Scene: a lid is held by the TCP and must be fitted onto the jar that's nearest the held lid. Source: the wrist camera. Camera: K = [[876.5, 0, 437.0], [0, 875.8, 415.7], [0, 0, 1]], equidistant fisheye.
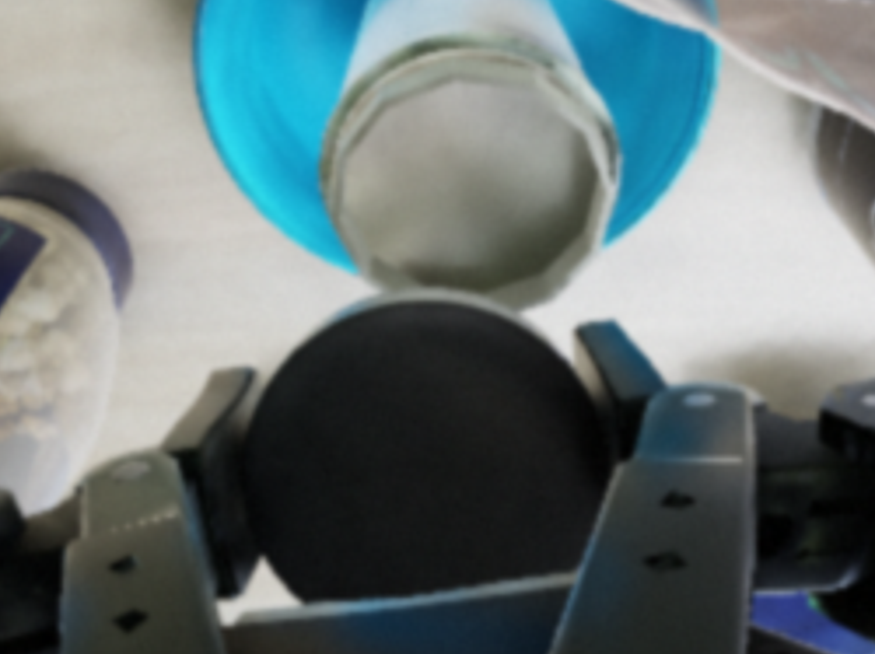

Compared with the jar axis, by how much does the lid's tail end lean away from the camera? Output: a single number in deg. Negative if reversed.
-26.0
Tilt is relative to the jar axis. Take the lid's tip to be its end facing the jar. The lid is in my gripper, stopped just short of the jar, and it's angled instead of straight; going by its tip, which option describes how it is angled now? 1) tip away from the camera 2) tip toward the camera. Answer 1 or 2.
1
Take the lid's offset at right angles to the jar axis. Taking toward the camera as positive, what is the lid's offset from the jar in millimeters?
-26 mm
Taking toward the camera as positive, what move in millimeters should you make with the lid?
26 mm
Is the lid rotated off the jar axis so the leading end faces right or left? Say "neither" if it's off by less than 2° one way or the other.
neither
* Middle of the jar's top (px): x=472, y=206
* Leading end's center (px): x=426, y=459
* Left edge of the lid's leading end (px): x=256, y=462
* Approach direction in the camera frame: [0.00, -0.66, 0.75]
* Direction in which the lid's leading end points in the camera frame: [0.00, -0.26, 0.97]
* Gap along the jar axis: 29 mm
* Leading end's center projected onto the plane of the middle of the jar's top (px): x=428, y=342
